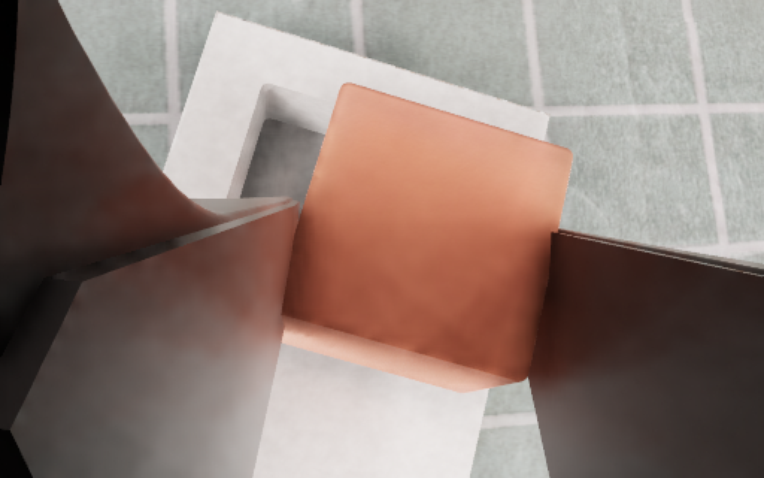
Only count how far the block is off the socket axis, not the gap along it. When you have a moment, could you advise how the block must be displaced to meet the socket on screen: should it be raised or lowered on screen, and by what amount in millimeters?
Raised, 14.4 mm
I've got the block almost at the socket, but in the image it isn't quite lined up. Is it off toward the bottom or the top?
bottom
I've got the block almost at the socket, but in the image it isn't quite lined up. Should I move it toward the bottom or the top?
top
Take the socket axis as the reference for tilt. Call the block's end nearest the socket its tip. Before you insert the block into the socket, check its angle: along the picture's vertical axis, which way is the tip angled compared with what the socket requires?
Down
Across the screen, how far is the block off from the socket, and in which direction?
12.0 mm to the right
